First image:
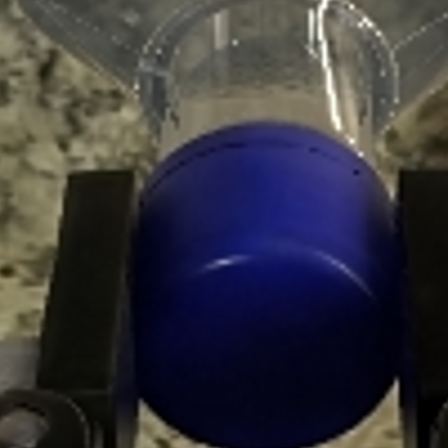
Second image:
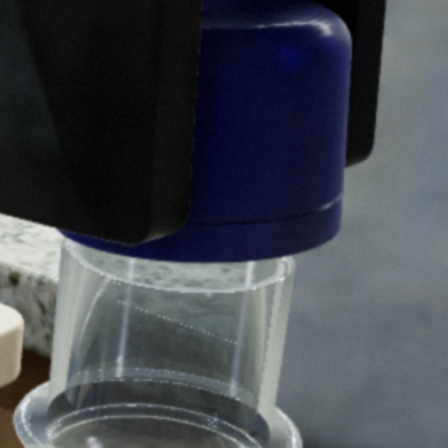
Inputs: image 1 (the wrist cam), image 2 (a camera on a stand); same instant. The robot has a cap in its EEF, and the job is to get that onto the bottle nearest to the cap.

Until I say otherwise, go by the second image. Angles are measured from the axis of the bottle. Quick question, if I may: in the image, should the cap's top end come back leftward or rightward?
It should come back 4.1° rightward.

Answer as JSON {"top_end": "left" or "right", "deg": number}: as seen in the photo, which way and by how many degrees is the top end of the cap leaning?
{"top_end": "left", "deg": 4.1}

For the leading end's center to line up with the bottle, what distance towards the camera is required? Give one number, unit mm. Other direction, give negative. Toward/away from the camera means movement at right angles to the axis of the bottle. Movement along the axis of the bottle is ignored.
-1.4

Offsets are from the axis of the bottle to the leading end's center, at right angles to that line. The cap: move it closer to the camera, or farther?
Farther

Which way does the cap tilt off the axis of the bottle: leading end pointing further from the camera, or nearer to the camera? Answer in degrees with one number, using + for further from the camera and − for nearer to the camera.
-2.3

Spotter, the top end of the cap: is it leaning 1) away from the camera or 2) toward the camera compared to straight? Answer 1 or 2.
1
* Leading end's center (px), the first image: [263, 234]
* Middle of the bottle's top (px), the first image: [267, 197]
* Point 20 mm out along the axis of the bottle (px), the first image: [268, 318]
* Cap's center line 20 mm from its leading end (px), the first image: [262, 348]
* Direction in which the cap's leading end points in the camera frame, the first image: [-0.02, -0.52, 0.85]
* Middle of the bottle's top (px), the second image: [177, 253]
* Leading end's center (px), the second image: [194, 221]
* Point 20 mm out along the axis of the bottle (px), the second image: [199, 69]
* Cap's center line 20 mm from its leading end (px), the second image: [202, 30]
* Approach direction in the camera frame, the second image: [-0.06, 0.89, 0.44]
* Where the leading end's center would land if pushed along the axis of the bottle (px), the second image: [189, 259]
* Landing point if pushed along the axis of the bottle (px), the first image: [263, 210]

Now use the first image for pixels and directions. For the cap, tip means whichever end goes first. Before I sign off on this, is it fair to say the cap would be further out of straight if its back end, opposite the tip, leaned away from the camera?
No
